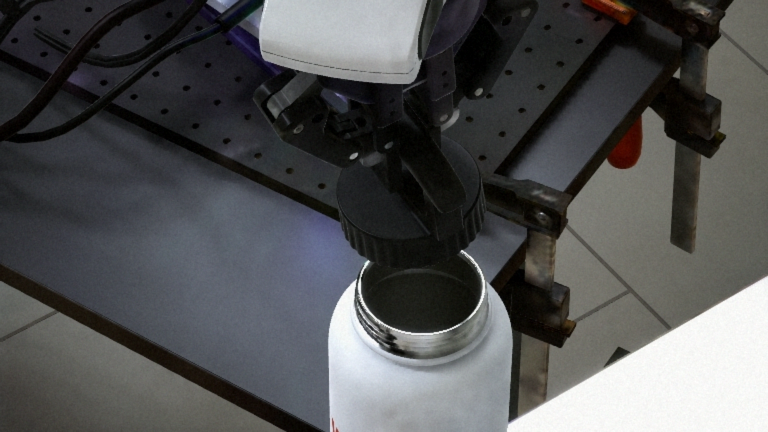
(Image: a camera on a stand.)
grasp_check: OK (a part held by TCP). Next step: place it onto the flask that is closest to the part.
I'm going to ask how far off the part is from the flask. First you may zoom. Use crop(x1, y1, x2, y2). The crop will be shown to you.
crop(230, 20, 620, 410)
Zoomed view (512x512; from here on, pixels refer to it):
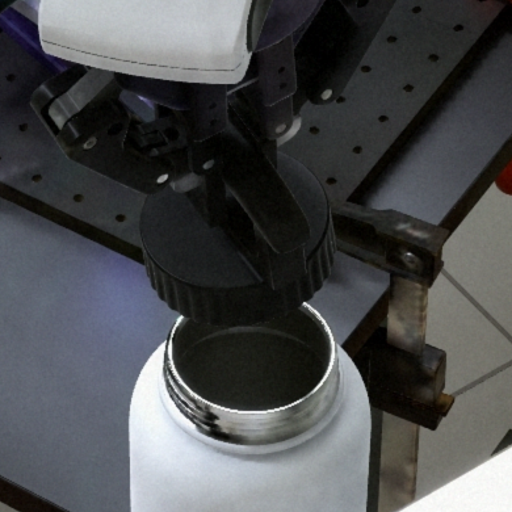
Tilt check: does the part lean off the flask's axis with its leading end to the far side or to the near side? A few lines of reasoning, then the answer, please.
Leading end at (240,254)
50 mm back along its center line: (229,163)
If it were straight, that would be at (241,158)
The difference has a component of 3.9 px to the near side
At about 2.08 px/mm, that's 3.9 / 2.08 = 1.9 mm
Its rear end leans asin(1.9 / 50) = 2° that way, so its leading end points to the far side
So: far side
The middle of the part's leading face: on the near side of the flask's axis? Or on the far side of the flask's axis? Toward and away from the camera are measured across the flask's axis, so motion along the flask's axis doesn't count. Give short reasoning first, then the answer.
Leading end at (240,254), flask at (251,349)
Gap along the axis ≈ 36.6 mm
Pushed straight on, it lands at (239,320)
Its miss has a component of 28.4 px to the far side
Scale that way ≈ 2.07 px/mm
Offset = 28.4 / 2.07 = 13.7 mm
So: far side
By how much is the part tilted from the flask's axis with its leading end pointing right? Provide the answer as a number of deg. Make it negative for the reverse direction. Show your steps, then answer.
Leading end at (240,254)
50 mm back along its center line: (229,163)
If it were straight, that would be at (241,158)
The difference has a component of 12.5 px left
At about 2.86 px/mm, that's 12.5 / 2.86 = 4.4 mm
Its rear end leans asin(4.4 / 50) = 5° that way, so its leading end points right
So: 5
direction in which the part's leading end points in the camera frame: [0.09, 0.64, 0.77]
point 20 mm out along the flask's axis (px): (252,313)
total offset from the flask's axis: 14.5 mm
